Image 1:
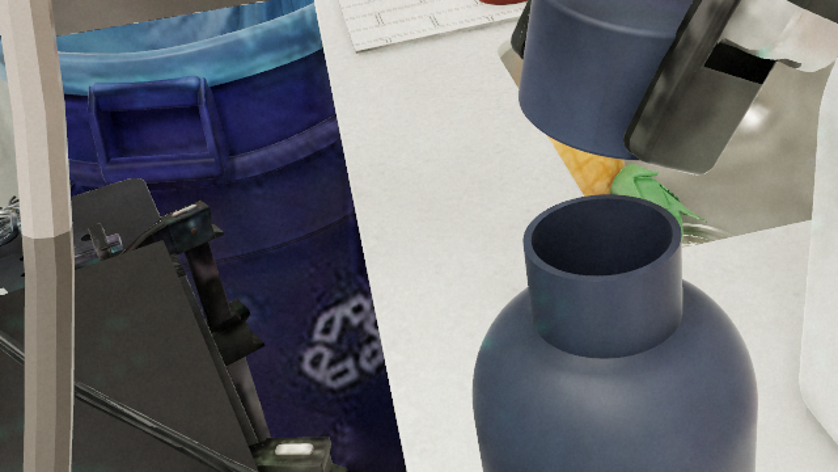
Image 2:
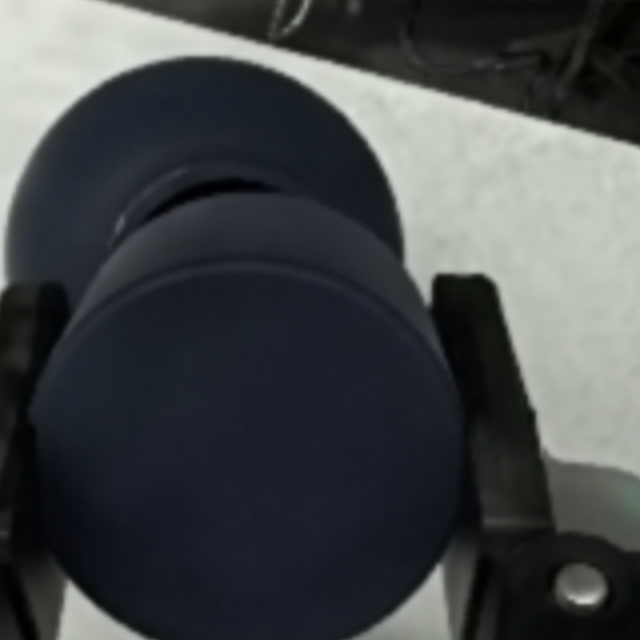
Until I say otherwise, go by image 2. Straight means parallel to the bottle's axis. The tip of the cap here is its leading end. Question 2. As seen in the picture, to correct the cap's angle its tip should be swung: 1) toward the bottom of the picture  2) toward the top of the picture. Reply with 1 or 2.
1

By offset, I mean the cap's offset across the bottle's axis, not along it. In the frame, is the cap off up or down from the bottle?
down

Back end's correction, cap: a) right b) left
a

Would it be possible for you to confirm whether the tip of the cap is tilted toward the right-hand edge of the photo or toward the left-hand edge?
It is tilted toward the right-hand edge.
